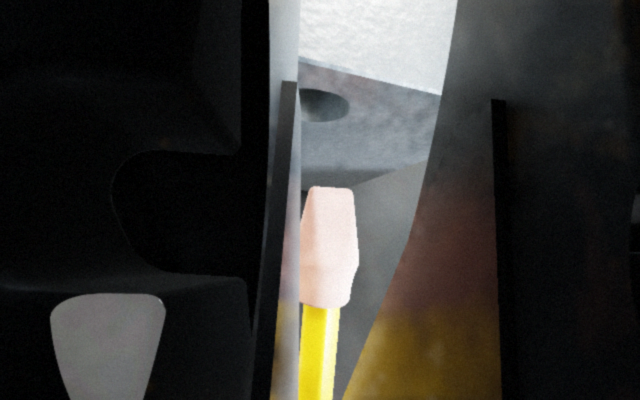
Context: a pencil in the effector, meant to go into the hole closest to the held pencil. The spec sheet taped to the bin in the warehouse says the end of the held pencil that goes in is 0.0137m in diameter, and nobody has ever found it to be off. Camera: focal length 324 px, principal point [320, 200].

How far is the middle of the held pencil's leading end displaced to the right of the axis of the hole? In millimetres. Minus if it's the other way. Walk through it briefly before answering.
Leading end at [331, 187], hole at [311, 107]
Gap along the axis ≈ 13.5 mm
Pushed straight in, it lands at [335, 124]
Its miss has a component of 24.9 px to the right
Scale that way ≈ 5.07 px/mm
Offset = 24.9 / 5.07 = 4.9 mm
So: 4.9
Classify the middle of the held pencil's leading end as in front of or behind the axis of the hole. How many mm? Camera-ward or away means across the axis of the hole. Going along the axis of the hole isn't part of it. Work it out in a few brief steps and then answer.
Leading end at [331, 187], hole at [311, 107]
Gap along the axis ≈ 13.5 mm
Pushed straight in, it lands at [335, 124]
Its miss has a component of 15.3 px away from the viewer
Scale that way ≈ 1.98 px/mm
Offset = 15.3 / 1.98 = 7.7 mm
So: Behind, 7.7 mm
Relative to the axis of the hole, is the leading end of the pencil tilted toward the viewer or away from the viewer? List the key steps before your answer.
If it were straight, the pencil would be seen about 80° from end-on
It's seen about 92° from end-on
Its back end leans 92 - 80 = 12° away from the viewer, so its leading end points toward the viewer
So: Toward
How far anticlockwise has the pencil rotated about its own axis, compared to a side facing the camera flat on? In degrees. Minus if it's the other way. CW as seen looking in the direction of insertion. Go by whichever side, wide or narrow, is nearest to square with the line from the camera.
-20
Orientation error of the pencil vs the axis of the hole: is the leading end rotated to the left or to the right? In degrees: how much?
Right, 1 degree
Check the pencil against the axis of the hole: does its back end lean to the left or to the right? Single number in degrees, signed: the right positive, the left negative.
-1
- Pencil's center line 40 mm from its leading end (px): [315, 374]
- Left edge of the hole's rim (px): [271, 104]
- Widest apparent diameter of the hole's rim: 79 px
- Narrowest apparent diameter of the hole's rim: 33 px
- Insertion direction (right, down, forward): [0.06, -0.99, 0.13]
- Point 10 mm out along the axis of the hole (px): [307, 159]
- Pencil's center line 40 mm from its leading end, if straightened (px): [319, 398]
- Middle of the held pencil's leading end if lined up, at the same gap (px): [306, 178]
